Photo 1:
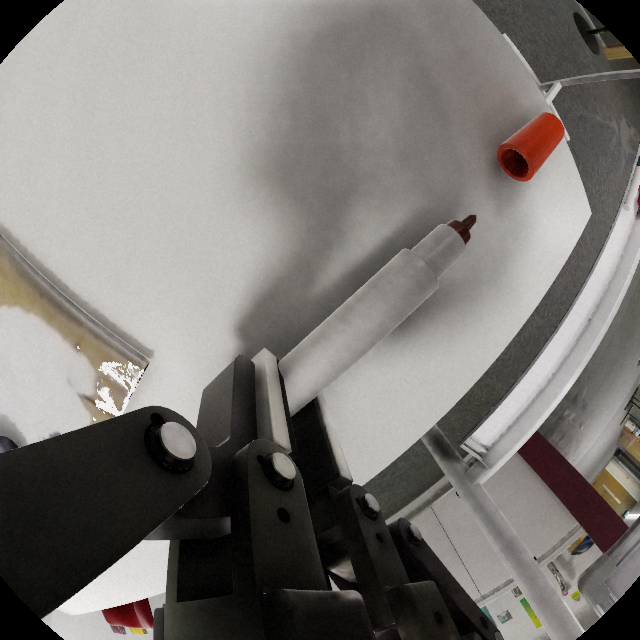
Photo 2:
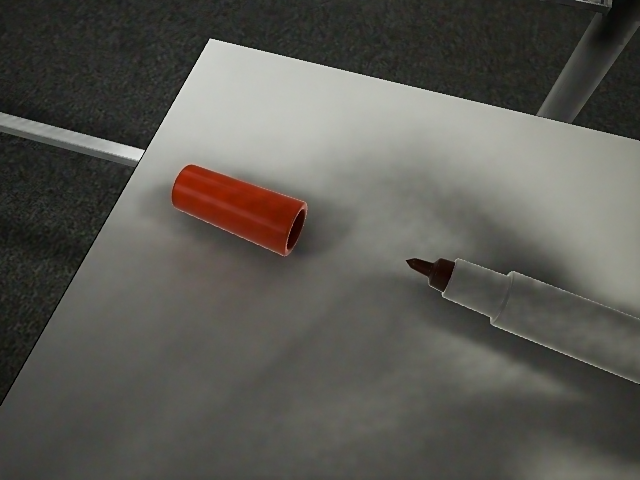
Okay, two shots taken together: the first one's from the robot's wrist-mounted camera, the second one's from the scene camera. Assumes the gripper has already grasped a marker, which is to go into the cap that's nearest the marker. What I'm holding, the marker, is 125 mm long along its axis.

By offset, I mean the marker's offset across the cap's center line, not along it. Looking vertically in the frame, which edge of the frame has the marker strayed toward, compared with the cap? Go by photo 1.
The bottom edge
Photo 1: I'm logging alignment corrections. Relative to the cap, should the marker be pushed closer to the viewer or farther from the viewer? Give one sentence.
It should be pushed farther from the viewer.
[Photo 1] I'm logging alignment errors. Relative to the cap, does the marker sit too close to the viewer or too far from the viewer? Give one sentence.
It sits too close to the viewer.
